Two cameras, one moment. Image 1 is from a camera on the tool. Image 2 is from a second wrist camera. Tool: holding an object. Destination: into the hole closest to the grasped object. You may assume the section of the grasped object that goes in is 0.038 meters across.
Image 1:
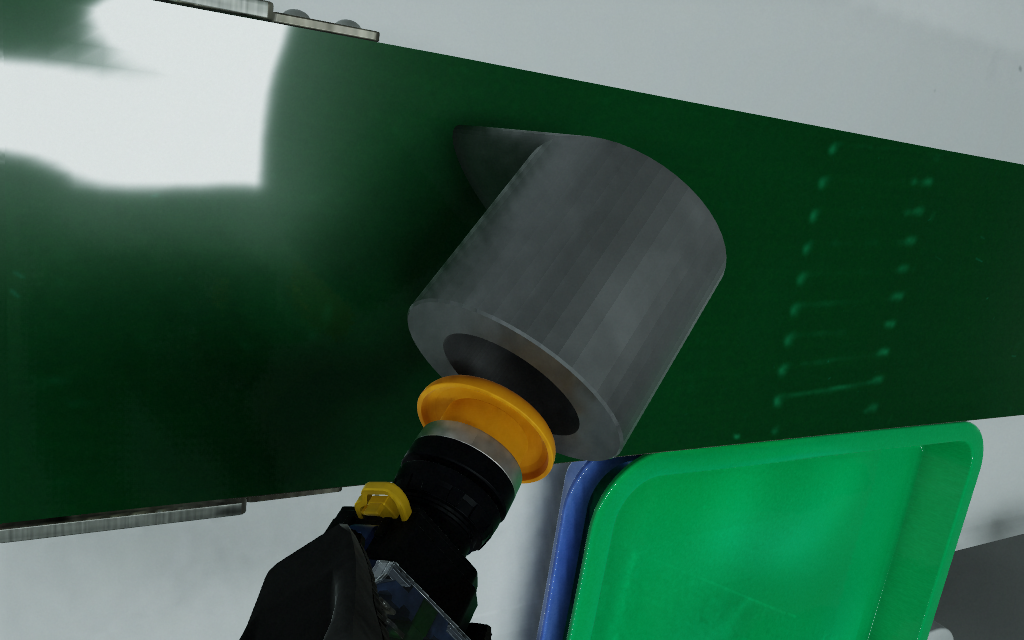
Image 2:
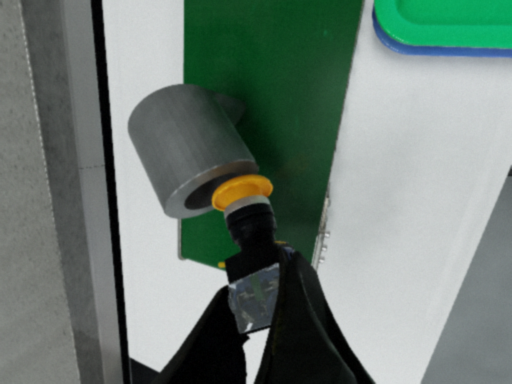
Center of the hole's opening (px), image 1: (509, 386)
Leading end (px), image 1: (491, 419)
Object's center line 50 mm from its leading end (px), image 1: (396, 592)
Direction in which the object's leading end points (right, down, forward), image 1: [0.39, -0.67, 0.63]
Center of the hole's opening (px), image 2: (215, 192)
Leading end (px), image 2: (240, 189)
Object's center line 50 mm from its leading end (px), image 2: (265, 269)
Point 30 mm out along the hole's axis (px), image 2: (239, 236)
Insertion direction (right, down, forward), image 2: [-0.50, -0.82, 0.27]
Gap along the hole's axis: 5 mm
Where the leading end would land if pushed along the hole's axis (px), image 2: (237, 183)
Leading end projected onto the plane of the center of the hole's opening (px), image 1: (501, 405)

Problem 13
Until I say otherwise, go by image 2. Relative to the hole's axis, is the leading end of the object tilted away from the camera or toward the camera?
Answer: Away

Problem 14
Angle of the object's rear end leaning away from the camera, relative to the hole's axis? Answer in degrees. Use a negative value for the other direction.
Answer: -10

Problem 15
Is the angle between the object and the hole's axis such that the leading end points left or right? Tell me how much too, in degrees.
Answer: Right, 12°

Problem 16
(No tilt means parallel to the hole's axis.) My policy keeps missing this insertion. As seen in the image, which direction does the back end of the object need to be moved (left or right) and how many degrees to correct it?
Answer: Right, 12 degrees

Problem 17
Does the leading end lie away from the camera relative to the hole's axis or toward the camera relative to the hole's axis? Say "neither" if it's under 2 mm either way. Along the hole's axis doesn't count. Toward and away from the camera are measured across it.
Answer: Away

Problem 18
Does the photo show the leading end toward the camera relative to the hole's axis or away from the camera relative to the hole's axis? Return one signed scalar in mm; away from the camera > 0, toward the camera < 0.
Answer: +5

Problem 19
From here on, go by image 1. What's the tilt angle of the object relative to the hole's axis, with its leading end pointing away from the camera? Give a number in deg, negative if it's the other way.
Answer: +15

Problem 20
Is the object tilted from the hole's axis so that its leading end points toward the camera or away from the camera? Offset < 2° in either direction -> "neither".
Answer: Away

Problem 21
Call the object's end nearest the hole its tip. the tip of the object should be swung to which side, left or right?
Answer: right

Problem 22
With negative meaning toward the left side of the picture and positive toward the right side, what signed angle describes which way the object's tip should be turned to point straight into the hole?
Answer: +5°

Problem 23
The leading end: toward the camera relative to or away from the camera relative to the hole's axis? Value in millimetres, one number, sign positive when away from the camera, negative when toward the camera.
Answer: +15

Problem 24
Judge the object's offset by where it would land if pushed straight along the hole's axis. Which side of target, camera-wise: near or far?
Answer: Far.
